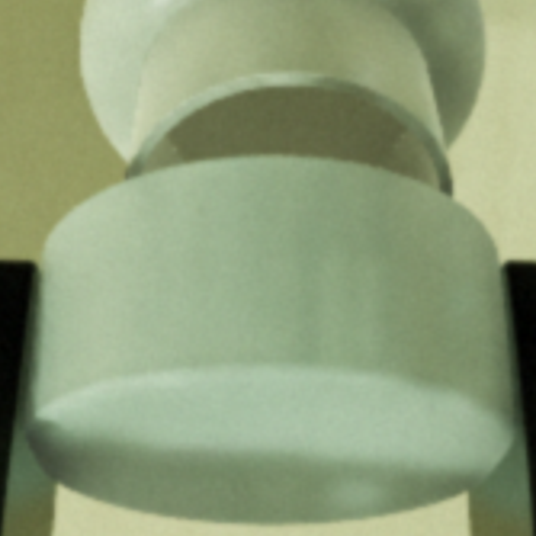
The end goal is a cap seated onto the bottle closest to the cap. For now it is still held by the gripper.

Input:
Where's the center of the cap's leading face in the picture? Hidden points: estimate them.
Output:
(270, 286)

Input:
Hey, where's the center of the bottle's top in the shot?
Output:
(288, 210)

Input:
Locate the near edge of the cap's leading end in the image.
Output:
(264, 152)

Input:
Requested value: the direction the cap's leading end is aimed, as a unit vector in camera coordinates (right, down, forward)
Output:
[0.05, -0.86, 0.52]

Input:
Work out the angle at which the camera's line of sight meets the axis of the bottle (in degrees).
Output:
43 deg

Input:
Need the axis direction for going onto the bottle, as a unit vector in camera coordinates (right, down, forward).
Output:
[0.06, -0.69, 0.72]

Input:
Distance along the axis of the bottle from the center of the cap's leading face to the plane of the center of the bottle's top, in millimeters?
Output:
9.2 mm

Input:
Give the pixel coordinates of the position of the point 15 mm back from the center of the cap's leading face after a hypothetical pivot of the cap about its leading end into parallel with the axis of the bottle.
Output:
(269, 413)

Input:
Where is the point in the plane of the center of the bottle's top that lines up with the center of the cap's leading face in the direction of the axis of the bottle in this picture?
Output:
(269, 221)

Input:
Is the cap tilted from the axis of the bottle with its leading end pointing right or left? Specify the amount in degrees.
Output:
0 deg

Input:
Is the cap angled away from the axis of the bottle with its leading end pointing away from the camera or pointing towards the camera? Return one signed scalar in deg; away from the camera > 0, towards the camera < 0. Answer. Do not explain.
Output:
-15

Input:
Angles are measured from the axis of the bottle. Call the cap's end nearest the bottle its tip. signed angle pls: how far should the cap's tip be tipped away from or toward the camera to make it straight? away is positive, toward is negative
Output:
+15°

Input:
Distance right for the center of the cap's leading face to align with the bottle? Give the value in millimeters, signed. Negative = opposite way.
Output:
+2.0

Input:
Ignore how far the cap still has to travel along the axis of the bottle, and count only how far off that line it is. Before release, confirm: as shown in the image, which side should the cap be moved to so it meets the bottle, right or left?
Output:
Right

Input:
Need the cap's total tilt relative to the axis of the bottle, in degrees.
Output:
15 deg
